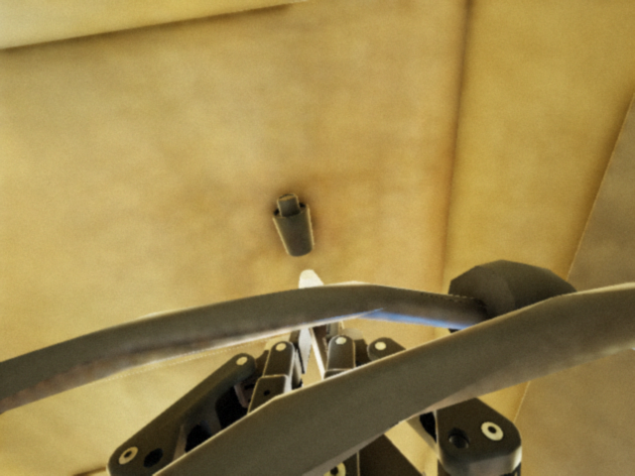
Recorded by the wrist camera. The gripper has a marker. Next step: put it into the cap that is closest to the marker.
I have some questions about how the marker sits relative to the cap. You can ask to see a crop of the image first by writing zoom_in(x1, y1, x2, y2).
zoom_in(250, 200, 350, 300)
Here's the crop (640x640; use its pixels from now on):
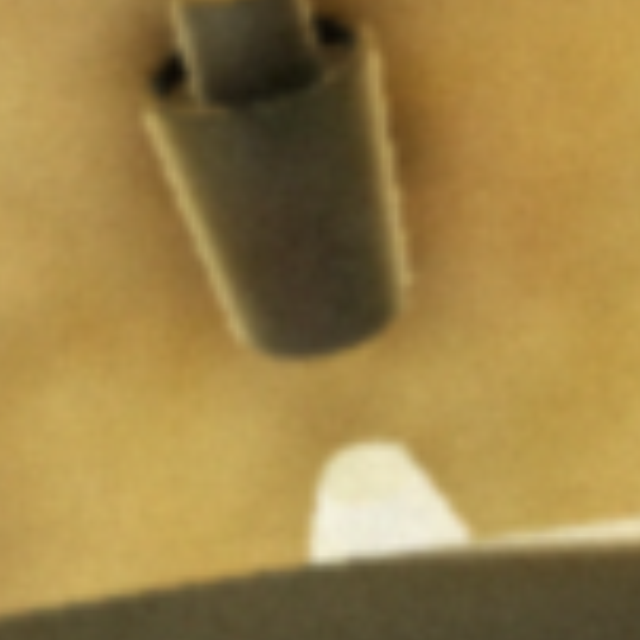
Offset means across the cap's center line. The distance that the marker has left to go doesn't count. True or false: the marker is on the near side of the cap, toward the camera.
True
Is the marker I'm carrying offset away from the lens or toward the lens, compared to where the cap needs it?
It's offset toward the lens.
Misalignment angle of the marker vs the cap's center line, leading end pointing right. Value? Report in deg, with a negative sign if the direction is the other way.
0
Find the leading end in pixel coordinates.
(366, 474)
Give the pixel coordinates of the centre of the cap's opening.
(321, 307)
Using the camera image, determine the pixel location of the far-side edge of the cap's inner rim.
(310, 267)
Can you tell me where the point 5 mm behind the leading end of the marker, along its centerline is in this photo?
(378, 517)
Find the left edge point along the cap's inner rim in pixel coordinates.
(238, 330)
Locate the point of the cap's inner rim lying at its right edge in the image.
(404, 284)
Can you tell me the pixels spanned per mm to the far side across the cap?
5.8
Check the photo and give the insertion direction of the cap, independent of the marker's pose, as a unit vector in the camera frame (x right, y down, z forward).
[-0.20, -0.85, -0.48]
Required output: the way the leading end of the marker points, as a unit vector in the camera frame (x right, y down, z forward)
[-0.17, -0.82, -0.55]
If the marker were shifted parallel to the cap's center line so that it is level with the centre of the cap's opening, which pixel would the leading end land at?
(335, 358)
